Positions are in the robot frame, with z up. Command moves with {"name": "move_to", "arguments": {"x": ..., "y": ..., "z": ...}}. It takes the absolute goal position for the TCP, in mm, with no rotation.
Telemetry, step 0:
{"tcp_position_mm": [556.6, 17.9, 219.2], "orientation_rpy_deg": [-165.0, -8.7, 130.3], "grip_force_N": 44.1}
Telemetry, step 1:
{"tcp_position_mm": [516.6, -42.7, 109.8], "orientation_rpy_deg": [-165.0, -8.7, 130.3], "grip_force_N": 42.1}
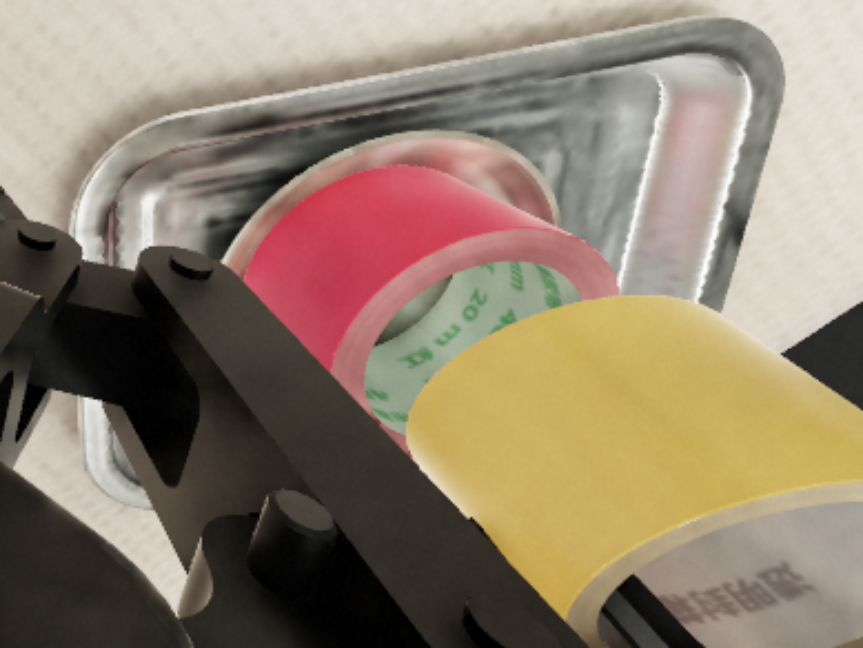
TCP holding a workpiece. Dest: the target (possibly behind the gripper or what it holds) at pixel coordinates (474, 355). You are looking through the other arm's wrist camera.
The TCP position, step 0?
[556.6, 17.9, 219.2]
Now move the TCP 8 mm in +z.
{"name": "move_to", "arguments": {"x": 516.6, "y": -42.7, "z": 117.8}}
